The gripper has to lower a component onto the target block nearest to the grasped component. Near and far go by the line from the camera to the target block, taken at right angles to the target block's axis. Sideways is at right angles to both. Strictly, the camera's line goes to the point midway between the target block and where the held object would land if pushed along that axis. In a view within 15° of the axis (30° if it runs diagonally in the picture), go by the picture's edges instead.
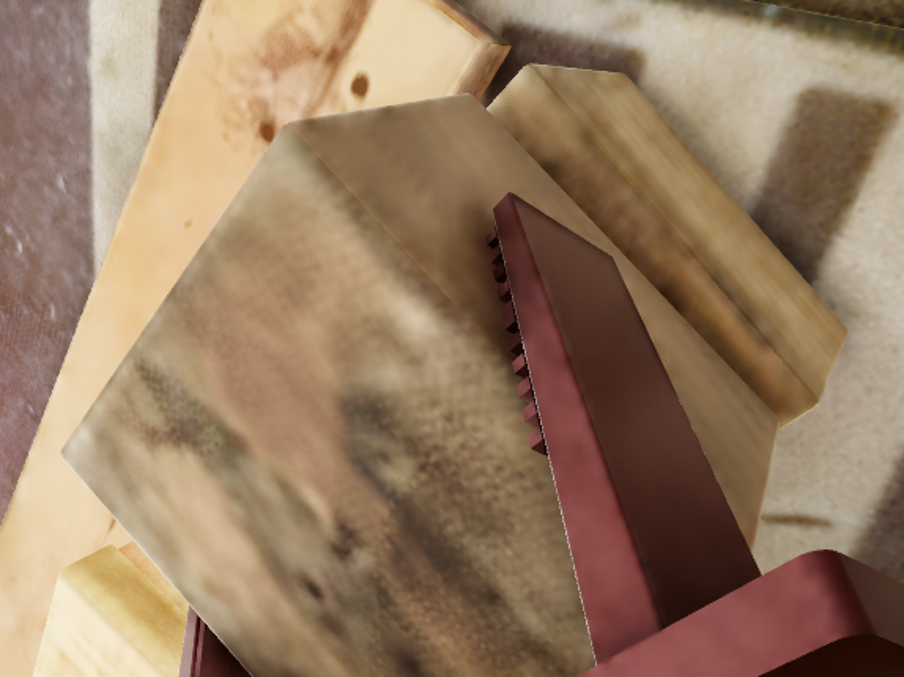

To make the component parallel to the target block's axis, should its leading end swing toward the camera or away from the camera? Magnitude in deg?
toward, 1°
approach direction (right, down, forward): [0.52, -0.26, 0.81]
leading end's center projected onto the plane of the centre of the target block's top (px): (495, 372)
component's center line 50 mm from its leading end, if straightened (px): (354, 455)
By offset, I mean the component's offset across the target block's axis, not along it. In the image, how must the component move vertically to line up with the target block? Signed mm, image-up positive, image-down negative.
+0.9 mm
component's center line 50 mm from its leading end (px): (375, 479)
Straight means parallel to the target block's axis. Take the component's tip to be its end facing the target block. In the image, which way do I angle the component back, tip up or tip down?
Tip down
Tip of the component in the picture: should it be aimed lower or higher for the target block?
lower
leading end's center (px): (485, 378)
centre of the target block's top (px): (516, 355)
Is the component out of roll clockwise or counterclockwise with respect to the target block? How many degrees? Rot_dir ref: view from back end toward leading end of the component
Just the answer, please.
counterclockwise, 1°
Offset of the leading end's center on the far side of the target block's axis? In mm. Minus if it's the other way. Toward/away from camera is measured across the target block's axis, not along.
+6.4
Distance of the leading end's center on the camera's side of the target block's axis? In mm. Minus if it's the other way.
-6.4
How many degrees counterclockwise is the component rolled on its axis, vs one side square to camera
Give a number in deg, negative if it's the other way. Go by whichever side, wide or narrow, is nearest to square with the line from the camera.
-1
